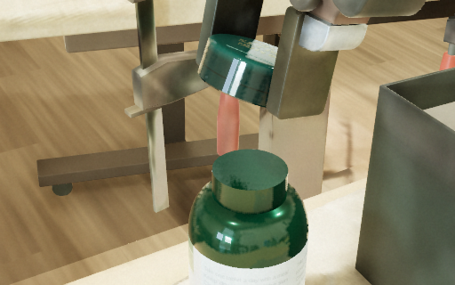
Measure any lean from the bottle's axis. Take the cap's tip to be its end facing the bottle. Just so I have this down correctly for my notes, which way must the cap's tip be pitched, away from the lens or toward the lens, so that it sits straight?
Away
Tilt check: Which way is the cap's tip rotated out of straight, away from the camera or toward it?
The tip is rotated 12° toward the camera.
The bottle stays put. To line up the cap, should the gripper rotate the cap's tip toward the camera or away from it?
Rotate the tip 12° away from the camera.
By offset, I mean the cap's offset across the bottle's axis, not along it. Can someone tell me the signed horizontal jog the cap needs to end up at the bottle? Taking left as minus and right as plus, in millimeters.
+0.9 mm
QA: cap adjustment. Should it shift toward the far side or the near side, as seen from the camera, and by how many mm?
Far side, 8.1 mm
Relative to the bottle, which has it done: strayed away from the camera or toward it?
toward
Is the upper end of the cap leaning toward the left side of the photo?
No
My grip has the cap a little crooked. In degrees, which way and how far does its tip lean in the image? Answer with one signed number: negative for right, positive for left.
16°
